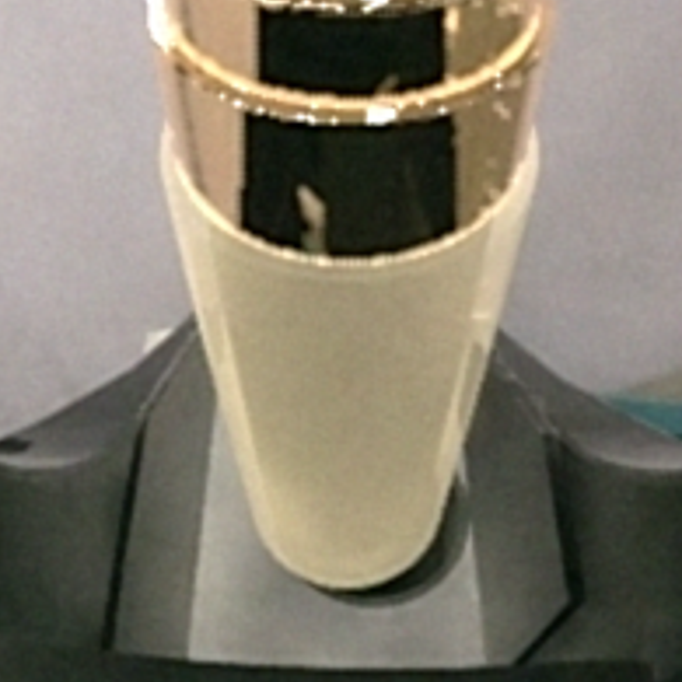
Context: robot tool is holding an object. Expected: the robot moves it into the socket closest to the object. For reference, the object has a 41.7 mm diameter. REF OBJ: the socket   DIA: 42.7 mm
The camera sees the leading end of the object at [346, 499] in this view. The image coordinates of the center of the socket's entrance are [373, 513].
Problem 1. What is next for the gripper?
Shift the object 6 mm right and 3 mm to the far side. Then guide it straight in.
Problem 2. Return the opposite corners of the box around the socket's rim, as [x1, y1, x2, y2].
[286, 435, 459, 597]
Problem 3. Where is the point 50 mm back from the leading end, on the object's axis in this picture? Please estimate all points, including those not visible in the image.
[347, 396]
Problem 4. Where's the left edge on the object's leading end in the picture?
[253, 494]
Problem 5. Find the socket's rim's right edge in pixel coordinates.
[460, 516]
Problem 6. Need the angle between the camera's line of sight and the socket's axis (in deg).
19 deg
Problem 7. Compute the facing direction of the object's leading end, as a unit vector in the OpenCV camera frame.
[-0.03, 0.62, 0.78]
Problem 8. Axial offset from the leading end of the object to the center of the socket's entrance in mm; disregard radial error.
Can't tell exactly at this size: roughly 11 to 33 mm. A closer look would help.
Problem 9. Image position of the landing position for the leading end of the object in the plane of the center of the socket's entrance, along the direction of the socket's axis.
[346, 526]
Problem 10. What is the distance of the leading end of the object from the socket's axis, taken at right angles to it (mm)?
7 mm
